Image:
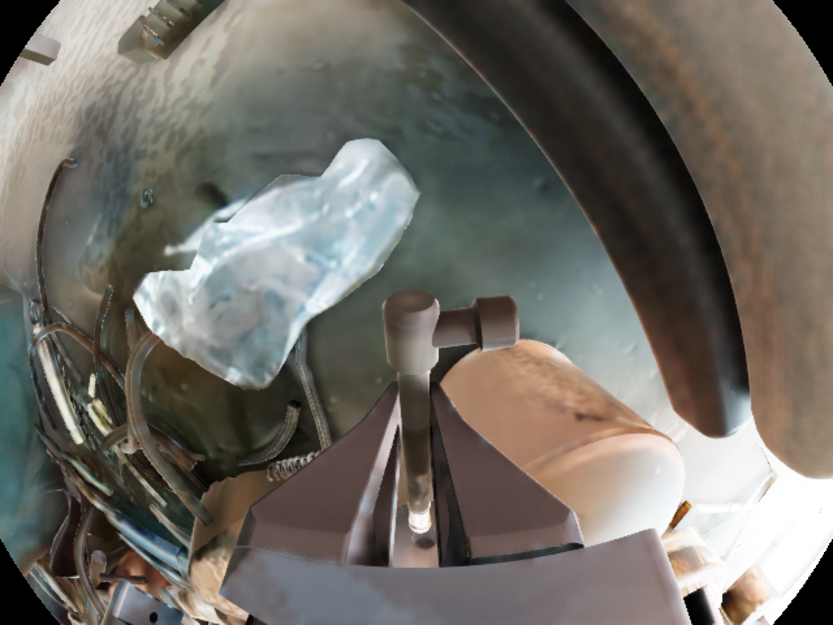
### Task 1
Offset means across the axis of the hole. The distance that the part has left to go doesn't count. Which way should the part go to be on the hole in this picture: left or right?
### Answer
right
